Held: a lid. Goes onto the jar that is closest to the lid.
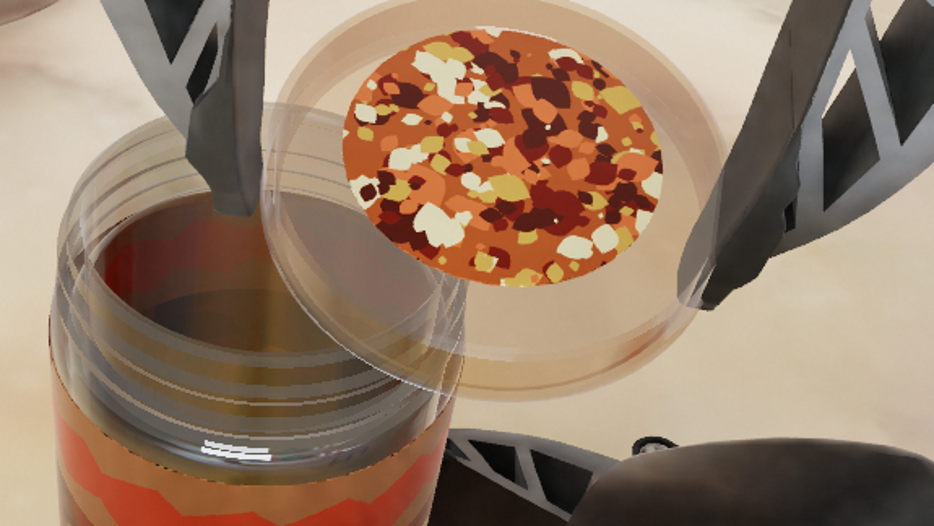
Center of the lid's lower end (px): x=491, y=202
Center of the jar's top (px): x=270, y=216
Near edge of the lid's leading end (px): x=472, y=405
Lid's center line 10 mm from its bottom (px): x=501, y=159
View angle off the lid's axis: 37°
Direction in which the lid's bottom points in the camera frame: [-0.09, 0.55, 0.83]
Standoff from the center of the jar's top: 8.1 mm
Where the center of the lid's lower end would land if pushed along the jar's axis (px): x=482, y=244
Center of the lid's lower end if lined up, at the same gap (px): x=273, y=174
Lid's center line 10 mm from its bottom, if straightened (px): x=503, y=147

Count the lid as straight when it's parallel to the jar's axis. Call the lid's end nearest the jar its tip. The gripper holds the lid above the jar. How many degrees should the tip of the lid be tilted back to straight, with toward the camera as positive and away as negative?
+14°

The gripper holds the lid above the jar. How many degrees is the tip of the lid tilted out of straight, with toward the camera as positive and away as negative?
-14°

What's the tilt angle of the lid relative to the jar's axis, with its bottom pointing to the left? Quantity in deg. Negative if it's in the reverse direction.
-1
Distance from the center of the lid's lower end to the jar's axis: 31.3 mm
